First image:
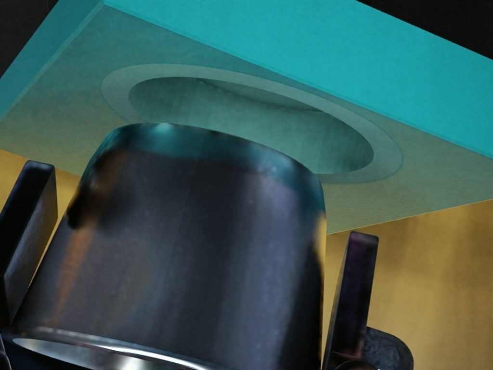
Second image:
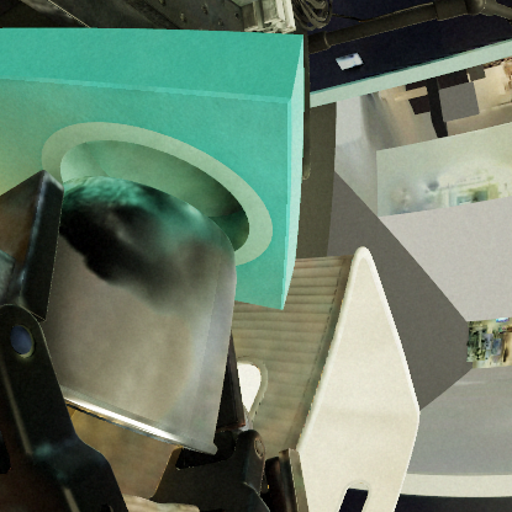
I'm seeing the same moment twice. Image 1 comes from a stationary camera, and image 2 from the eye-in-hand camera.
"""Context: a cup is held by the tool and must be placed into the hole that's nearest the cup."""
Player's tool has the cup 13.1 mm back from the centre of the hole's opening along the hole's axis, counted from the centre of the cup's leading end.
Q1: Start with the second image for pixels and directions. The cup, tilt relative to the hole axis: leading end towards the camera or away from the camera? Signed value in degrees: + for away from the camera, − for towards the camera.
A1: 0
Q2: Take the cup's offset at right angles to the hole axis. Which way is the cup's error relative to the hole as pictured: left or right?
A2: Right
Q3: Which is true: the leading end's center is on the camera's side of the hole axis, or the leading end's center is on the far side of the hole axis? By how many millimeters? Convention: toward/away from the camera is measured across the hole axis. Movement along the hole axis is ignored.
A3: Camera's side, 9.7 mm
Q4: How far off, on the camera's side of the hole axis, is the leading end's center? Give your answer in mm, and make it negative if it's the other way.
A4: 9.7
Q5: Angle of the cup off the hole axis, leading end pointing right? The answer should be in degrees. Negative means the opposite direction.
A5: -1
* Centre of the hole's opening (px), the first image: (250, 129)
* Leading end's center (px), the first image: (215, 162)
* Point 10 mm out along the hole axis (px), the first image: (240, 164)
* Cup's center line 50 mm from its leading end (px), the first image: (168, 353)
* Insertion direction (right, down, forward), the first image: [0.24, -0.94, 0.25]
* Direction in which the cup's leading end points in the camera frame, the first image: [0.22, -0.94, 0.26]
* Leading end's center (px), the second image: (143, 230)
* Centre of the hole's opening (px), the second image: (150, 208)
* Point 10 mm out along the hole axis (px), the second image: (139, 232)
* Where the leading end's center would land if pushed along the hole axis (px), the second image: (158, 195)
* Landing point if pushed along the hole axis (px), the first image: (227, 115)
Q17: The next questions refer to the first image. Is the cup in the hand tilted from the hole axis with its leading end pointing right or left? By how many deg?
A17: Left, 1°
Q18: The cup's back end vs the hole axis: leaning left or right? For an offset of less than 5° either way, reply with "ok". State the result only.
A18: ok
